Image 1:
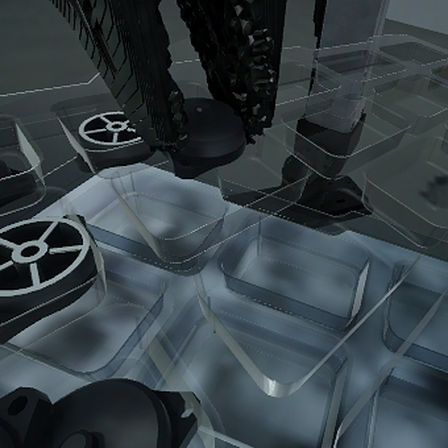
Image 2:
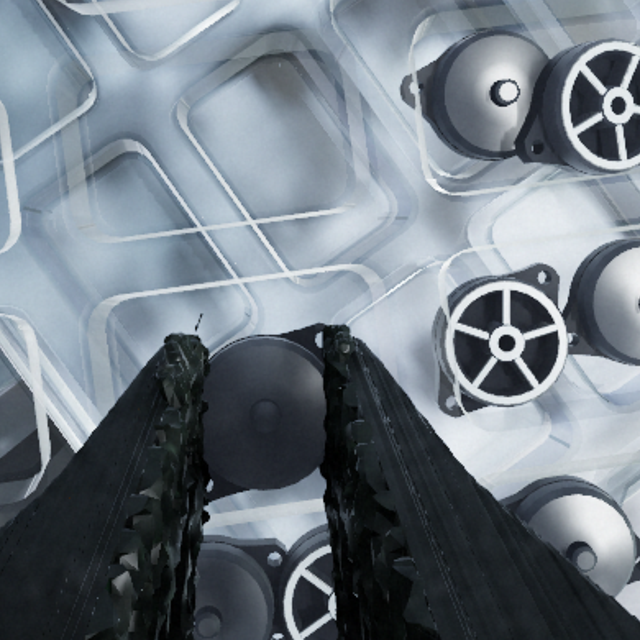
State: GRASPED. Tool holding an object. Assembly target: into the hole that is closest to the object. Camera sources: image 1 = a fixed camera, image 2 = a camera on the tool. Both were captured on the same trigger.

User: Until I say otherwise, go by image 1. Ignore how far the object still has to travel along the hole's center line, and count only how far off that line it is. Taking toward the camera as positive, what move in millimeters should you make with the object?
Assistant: 2.2 mm
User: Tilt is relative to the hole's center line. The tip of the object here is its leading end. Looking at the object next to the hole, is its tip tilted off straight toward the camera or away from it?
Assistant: Its tip is tilted off away from the camera.
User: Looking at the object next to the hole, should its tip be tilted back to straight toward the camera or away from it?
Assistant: Its tip should be tilted back toward the camera.
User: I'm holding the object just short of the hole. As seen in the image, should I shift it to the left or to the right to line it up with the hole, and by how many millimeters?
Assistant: To the right, 3.6 mm
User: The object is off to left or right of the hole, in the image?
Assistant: Left
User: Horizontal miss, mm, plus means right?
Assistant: -3.6 mm
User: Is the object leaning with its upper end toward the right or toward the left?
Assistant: Its upper end is leaning toward the right.
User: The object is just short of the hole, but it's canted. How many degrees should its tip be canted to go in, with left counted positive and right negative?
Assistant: -2°
